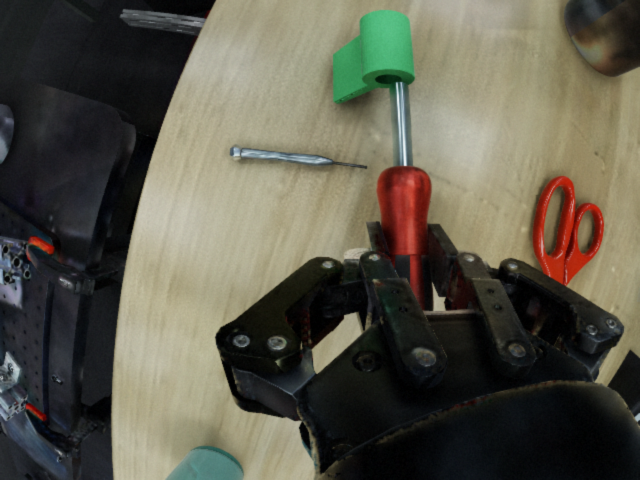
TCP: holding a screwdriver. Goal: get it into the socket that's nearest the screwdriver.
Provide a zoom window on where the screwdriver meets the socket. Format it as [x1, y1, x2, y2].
[330, 40, 440, 150]
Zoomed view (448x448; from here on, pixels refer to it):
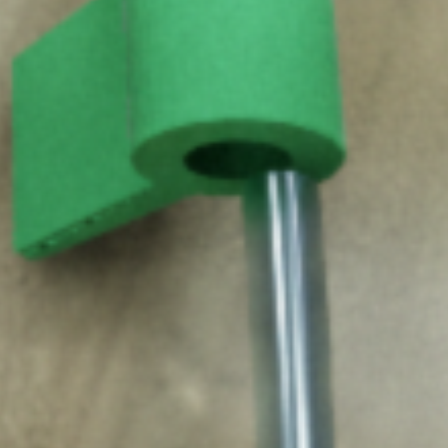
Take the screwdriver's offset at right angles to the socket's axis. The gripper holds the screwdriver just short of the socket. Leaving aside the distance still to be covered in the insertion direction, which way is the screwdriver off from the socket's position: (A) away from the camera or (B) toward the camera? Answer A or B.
A
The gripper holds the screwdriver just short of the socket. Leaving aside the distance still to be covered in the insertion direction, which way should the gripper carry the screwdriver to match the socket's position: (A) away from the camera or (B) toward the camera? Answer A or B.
B
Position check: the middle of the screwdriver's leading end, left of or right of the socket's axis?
Right
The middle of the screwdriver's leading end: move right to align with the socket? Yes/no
No
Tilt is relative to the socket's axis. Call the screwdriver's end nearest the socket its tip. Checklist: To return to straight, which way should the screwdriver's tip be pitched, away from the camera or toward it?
The tip should be pitched 6.8° toward the camera.
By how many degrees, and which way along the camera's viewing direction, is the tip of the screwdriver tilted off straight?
6.8° away from the camera
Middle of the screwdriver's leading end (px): (279, 187)
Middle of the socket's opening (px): (237, 160)
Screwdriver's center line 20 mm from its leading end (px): (289, 319)
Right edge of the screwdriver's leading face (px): (319, 186)
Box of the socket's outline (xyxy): [183, 140, 292, 179]
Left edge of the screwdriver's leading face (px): (240, 188)
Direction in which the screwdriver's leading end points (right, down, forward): [0.00, -1.00, 0.02]
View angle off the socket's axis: 68.0°
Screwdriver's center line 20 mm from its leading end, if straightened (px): (286, 324)
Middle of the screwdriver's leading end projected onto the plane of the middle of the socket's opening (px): (279, 176)
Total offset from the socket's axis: 8.4 mm
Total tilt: 6.9°
